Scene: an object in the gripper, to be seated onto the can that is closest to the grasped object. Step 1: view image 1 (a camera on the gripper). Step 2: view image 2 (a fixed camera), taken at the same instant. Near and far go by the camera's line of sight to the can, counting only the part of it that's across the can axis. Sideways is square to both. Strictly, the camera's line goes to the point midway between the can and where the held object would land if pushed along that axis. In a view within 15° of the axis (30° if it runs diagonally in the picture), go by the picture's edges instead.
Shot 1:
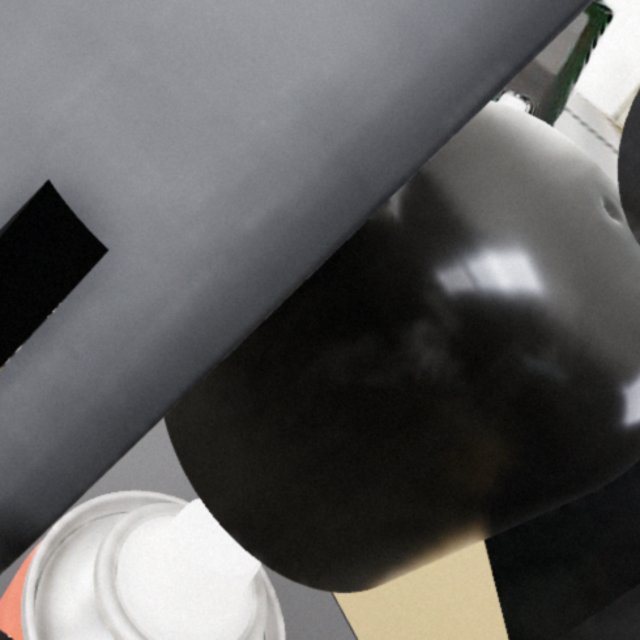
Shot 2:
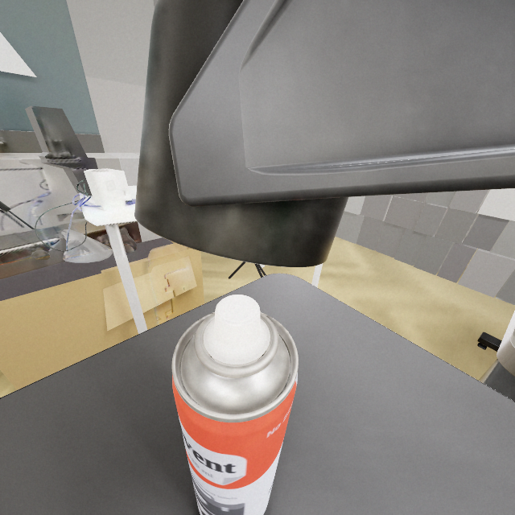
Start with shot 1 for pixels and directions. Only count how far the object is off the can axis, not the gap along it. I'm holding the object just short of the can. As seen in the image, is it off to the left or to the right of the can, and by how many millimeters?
To the left, 1.5 mm
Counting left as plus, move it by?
-1.5 mm
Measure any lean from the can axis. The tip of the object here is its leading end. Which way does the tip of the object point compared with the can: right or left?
Left
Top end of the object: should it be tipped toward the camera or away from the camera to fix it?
away
